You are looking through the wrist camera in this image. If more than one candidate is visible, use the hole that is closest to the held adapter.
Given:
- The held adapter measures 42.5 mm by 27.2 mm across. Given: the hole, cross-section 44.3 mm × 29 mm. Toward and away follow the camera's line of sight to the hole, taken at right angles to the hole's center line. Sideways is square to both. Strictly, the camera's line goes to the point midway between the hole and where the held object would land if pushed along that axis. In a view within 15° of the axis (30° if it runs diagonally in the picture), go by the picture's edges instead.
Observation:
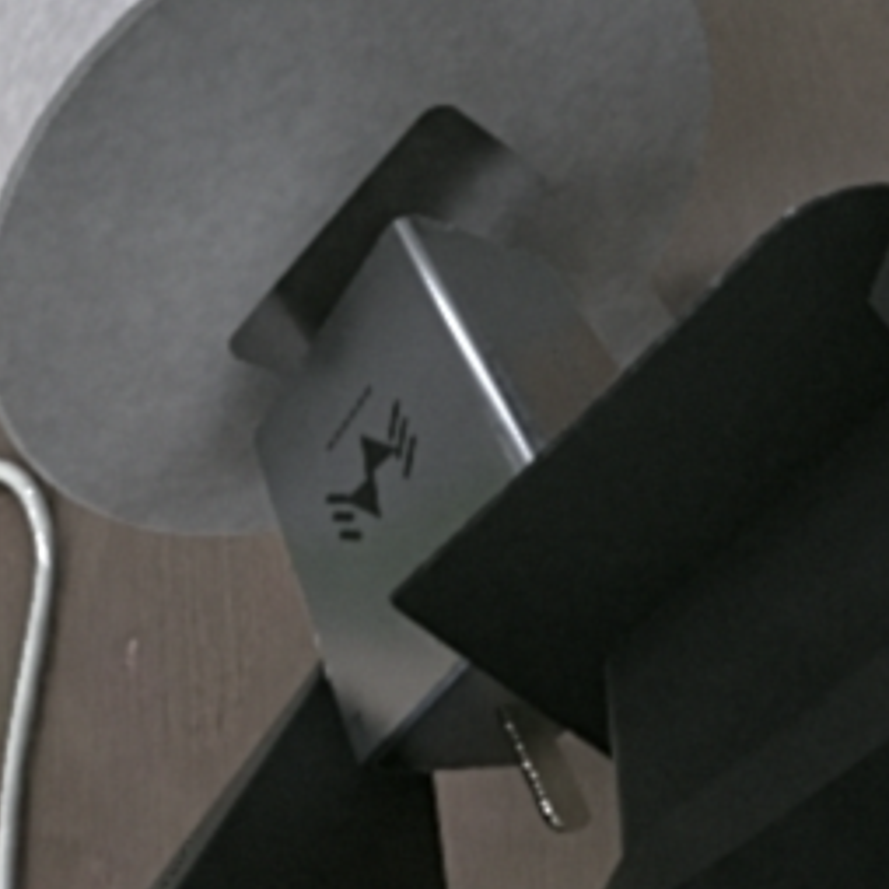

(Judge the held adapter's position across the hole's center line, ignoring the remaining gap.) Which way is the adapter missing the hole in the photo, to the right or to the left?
It's missing it to the left.

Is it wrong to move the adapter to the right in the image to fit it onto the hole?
No

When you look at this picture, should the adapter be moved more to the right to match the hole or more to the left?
right

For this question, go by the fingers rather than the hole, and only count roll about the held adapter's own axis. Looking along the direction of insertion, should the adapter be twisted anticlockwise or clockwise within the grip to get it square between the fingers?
clockwise

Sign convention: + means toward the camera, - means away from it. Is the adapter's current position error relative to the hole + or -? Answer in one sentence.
The error is -.

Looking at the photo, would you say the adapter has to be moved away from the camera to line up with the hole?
No

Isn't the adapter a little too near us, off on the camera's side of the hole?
No

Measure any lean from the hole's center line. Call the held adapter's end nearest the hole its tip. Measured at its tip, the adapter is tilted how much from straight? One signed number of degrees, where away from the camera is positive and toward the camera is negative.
+9°

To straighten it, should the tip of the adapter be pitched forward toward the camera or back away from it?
The tip should be pitched forward toward the camera.

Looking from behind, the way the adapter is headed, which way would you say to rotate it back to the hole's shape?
Clockwise.

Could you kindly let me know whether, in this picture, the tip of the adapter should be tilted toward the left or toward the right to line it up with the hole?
The tip should be tilted toward the left.

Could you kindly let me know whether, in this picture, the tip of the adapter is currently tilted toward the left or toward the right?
The tip is tilted toward the right.

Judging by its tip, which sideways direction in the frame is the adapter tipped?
Right
